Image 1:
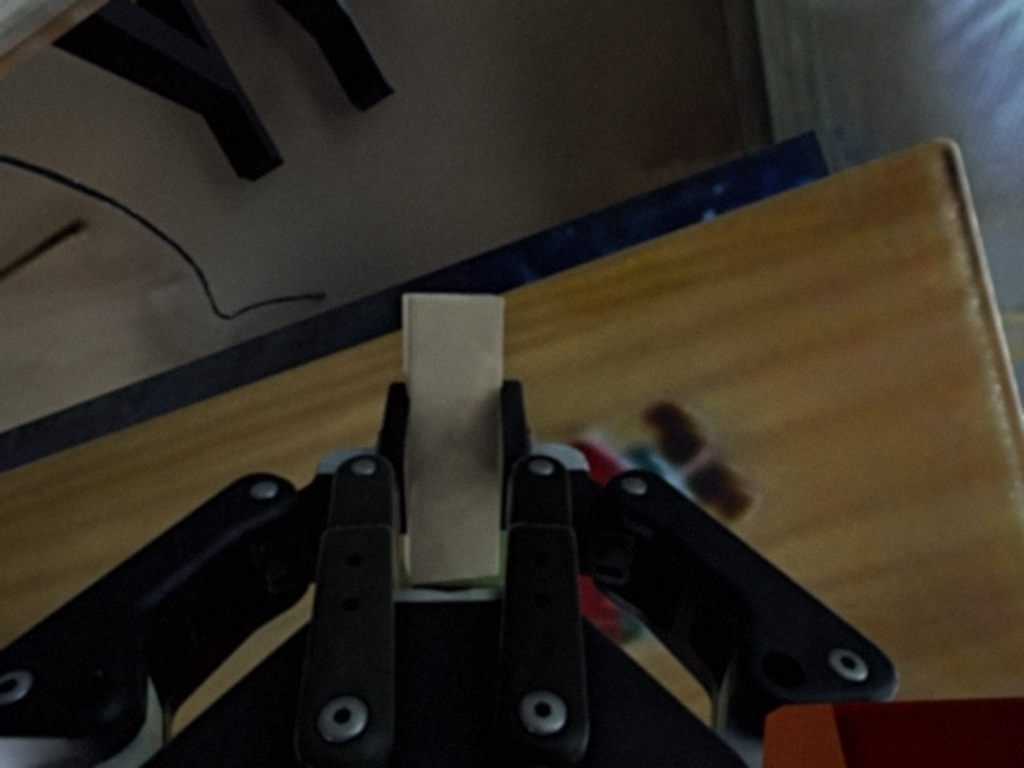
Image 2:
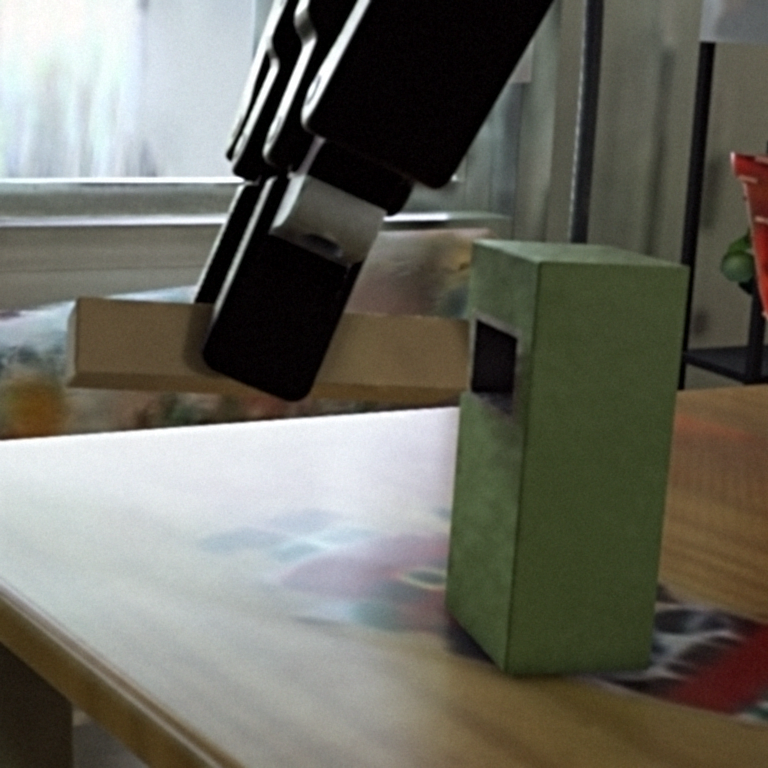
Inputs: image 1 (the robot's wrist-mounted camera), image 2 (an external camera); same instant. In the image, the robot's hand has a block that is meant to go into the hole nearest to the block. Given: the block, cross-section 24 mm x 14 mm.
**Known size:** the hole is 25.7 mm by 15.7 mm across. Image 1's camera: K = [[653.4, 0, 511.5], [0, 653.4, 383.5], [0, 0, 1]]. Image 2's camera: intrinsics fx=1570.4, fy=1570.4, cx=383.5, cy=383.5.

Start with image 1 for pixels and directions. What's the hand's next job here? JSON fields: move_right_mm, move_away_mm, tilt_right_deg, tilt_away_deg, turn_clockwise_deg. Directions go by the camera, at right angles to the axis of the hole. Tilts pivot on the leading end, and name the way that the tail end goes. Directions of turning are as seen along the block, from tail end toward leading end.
{"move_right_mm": 0.3, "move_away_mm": 0.4, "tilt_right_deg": 0, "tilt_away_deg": 2, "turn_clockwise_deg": 18}
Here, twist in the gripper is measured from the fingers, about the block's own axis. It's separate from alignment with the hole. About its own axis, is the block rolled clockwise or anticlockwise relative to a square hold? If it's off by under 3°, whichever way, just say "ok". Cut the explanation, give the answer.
Anticlockwise
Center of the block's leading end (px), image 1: x=450, y=568
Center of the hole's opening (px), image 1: x=452, y=598
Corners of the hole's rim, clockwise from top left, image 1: x=412, y=584, x=499, y=587, x=495, y=614, x=400, y=610
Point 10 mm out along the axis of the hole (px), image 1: x=452, y=564
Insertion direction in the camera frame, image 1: [-0.01, 0.99, 0.14]
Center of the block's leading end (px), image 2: x=451, y=363
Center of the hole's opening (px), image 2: x=493, y=365
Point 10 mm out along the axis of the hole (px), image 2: x=446, y=364
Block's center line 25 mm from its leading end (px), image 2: x=330, y=356
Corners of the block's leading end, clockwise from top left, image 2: x=433, y=337, x=470, y=318, x=470, y=390, x=433, y=404
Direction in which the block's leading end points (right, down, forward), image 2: [0.96, 0.05, 0.26]
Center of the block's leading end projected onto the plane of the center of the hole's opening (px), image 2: x=493, y=364
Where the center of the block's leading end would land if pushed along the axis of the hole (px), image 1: x=450, y=599
